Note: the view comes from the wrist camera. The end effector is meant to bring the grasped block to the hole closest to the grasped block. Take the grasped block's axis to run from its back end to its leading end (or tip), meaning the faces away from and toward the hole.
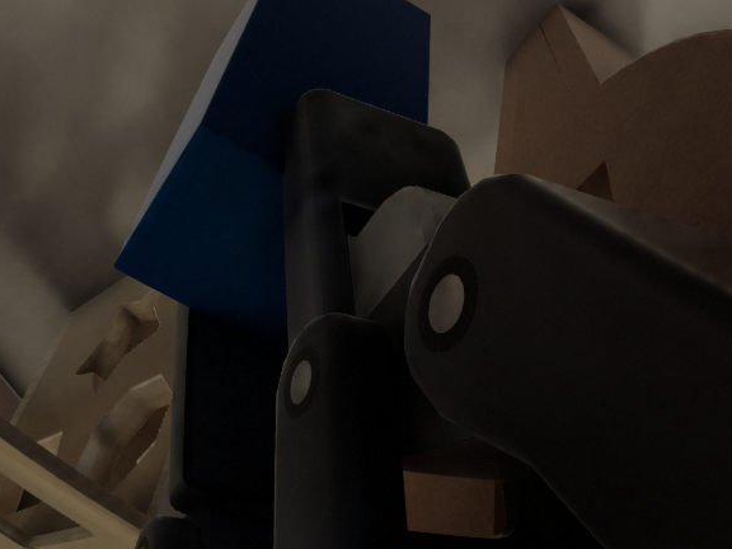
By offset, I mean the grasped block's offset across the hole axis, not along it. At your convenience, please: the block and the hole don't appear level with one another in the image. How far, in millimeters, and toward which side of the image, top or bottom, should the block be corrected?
Toward the bottom, 9.6 mm
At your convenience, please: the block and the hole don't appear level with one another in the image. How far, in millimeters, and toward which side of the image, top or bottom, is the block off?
Toward the top, 9.6 mm
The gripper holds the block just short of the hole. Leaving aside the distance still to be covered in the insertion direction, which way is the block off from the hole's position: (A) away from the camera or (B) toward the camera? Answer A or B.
A
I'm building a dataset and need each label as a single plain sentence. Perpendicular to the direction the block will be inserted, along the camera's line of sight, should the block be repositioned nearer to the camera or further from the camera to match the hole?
It should be repositioned nearer to the camera.
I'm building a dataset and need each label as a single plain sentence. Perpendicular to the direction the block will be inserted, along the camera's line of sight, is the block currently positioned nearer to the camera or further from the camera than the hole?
It is positioned further from the camera.
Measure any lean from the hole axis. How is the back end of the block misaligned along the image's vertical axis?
Tilted down
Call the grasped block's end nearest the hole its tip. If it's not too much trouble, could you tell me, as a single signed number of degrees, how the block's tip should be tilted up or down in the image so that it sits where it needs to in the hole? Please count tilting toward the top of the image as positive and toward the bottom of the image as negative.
-3°
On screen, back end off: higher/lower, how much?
Lower, 3°
